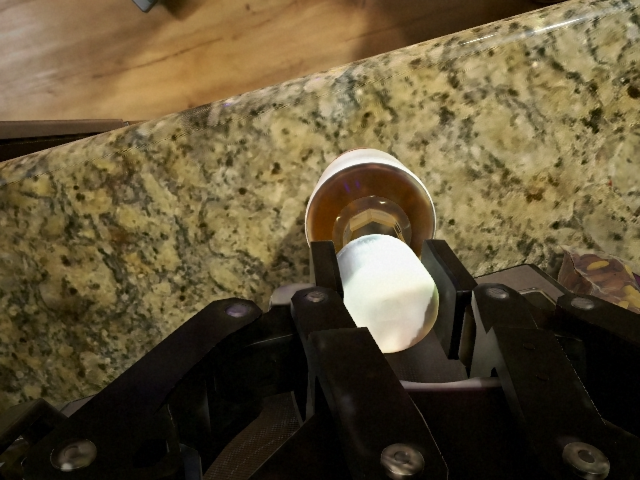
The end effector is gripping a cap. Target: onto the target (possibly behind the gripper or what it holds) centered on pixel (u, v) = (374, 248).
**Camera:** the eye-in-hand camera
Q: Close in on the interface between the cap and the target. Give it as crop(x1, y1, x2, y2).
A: crop(270, 180, 440, 350)
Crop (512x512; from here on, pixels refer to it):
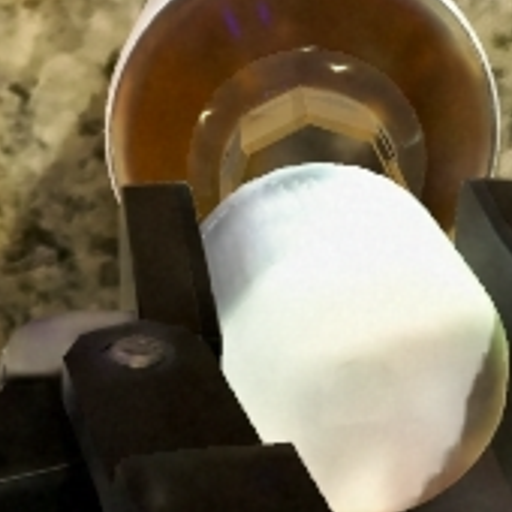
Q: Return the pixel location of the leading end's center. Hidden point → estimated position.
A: (315, 294)
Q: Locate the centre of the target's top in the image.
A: (315, 206)
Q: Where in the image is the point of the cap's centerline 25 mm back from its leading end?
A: (356, 402)
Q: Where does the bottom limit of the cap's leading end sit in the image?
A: (309, 420)
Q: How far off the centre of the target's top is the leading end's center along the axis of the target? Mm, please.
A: Can't tell exactly from nearly end-on: about 30 to 52 mm. A side view would settle it.
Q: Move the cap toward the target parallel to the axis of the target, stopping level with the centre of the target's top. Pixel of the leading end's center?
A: (300, 209)
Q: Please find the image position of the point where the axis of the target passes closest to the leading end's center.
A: (334, 291)
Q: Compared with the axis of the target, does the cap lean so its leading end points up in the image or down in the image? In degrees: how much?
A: up, 7°
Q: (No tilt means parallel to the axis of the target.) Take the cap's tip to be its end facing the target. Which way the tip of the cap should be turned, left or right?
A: It should be turned to the right.
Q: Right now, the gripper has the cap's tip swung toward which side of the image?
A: Left
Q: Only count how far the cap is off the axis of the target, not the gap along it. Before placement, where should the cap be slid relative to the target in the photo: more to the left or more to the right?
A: It should be slid more to the right.
